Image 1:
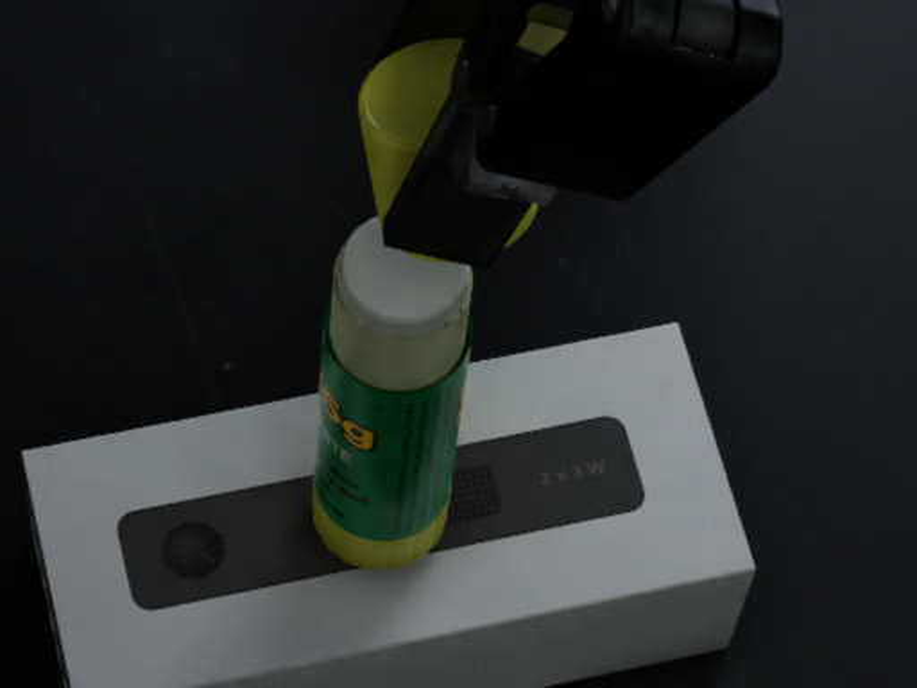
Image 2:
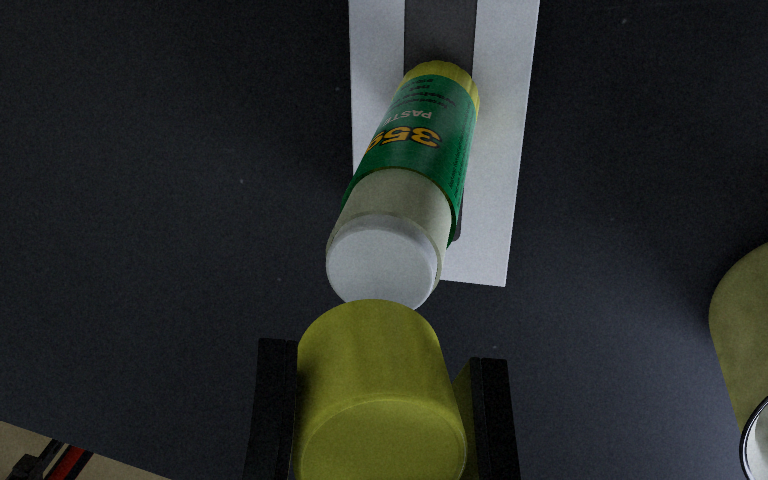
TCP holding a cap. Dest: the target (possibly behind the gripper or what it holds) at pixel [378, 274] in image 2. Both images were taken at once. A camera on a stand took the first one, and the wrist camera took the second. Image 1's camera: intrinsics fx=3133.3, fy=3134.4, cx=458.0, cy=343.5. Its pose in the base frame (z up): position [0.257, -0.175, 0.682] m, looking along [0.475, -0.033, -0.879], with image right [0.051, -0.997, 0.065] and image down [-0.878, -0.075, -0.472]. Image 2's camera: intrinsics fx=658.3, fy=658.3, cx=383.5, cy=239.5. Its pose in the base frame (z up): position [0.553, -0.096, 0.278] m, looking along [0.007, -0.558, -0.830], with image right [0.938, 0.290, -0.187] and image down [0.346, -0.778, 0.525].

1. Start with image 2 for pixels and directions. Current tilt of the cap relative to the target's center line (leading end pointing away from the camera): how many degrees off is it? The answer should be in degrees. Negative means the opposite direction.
11

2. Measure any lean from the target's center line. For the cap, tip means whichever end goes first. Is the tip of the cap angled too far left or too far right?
Too far left

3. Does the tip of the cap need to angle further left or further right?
Further right

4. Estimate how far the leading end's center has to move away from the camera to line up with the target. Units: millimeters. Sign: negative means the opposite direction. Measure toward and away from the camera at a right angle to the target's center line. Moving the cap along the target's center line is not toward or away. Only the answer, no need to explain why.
-9.2

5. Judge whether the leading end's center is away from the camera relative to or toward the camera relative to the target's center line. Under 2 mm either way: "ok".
away
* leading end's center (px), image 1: [458, 204]
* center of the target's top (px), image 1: [404, 265]
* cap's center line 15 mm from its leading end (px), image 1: [448, 147]
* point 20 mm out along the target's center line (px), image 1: [409, 212]
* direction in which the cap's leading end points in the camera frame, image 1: [0.12, 0.67, 0.73]
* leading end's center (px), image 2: [368, 361]
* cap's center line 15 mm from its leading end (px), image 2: [374, 408]
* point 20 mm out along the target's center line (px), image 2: [358, 332]
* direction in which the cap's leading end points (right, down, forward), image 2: [-0.10, -0.43, 0.90]
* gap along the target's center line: 17.3 mm
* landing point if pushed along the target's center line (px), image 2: [384, 310]
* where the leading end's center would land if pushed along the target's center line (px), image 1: [452, 251]
